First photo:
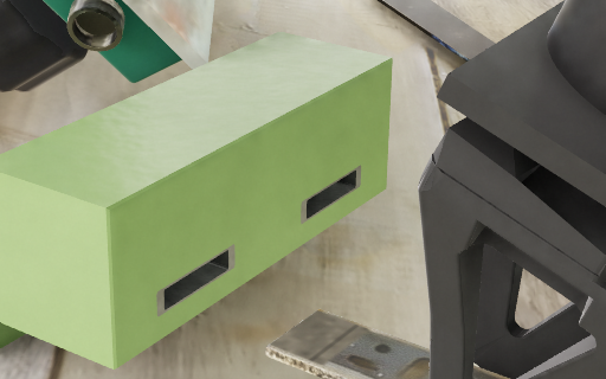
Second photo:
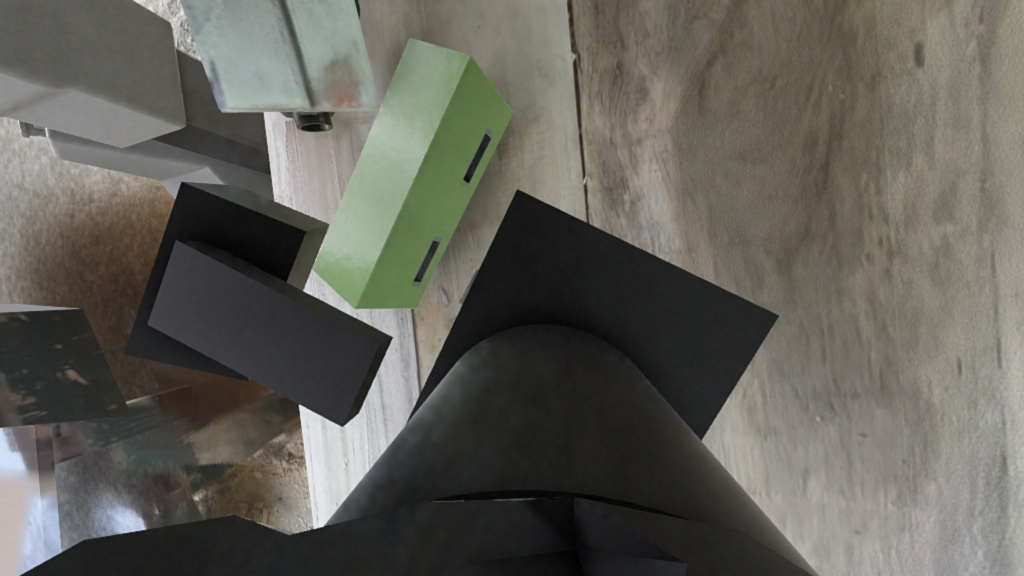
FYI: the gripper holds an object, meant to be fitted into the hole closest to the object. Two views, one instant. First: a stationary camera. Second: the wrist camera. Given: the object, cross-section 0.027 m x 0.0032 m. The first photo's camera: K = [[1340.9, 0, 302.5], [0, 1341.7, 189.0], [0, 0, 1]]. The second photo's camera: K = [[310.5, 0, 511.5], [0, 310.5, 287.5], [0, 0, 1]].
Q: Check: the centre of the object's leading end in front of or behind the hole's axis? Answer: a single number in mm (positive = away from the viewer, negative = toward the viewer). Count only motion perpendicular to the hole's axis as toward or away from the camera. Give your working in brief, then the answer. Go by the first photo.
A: The first photo: leading end at (292, 331), hole at (197, 279)
The second photo: leading end at (468, 285), hole at (426, 261)
Let g be the gap along the axis, d the offset away from the first photo's camera, and s the offset downward in the first photo
s ≈ 4.8 mm
In the first photo it looks 30.5 mm out along the axis: 0.84 g + 0.54 d = 30.5
In the second photo it looks -3.1 mm across the axis (down is positive): -0.95 d + 0.32 s = -3.1
Solving: g = 33.2 mm, d = 4.9 mm
=> 4.9

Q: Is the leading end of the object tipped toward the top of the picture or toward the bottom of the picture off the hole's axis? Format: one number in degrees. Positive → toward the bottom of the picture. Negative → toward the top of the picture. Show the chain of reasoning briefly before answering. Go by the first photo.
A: Leading end at (292, 331)
30 mm back along its center line: (383, 366)
If it were straight, that would be at (383, 364)
The difference has a component of 1.4 px toward the bottom of the picture
At about 3.69 px/mm, that's 1.4 / 3.69 = 0.4 mm
Its back end leans asin(0.4 / 30) = 1° that way, so its leading end points toward the top of the picture
=> -1

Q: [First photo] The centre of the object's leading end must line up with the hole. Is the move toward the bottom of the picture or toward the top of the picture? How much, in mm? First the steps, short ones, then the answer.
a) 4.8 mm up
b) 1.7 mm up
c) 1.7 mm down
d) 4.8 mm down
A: Leading end at (292, 331), hole at (197, 279)
Gap along the axis ≈ 33.1 mm
Pushed straight in, it lands at (200, 297)
Its miss has a component of 16.4 px toward the bottom of the picture
Scale that way ≈ 3.41 px/mm
Offset = 16.4 / 3.41 = 4.8 mm
=> a

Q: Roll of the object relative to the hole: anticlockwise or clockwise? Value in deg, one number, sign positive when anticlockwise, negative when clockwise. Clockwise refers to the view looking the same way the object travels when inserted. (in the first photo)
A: -1

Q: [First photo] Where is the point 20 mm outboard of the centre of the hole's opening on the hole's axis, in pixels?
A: (252, 299)

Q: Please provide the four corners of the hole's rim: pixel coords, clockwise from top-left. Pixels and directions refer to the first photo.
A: (163, 289), (228, 249), (228, 269), (164, 310)

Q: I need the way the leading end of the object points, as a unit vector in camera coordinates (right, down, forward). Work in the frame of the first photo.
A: [-0.83, -0.26, 0.49]

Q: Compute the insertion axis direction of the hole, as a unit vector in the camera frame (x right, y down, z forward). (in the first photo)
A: [-0.83, -0.25, 0.50]

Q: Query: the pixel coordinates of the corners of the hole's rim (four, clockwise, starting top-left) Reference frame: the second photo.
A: (433, 240), (440, 242), (420, 282), (413, 281)

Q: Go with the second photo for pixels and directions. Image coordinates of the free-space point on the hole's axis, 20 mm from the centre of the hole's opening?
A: (447, 276)

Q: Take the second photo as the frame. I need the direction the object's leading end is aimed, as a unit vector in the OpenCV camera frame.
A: [-0.77, -0.51, 0.38]

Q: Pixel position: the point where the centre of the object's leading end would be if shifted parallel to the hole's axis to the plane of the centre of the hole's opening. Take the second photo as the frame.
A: (434, 261)
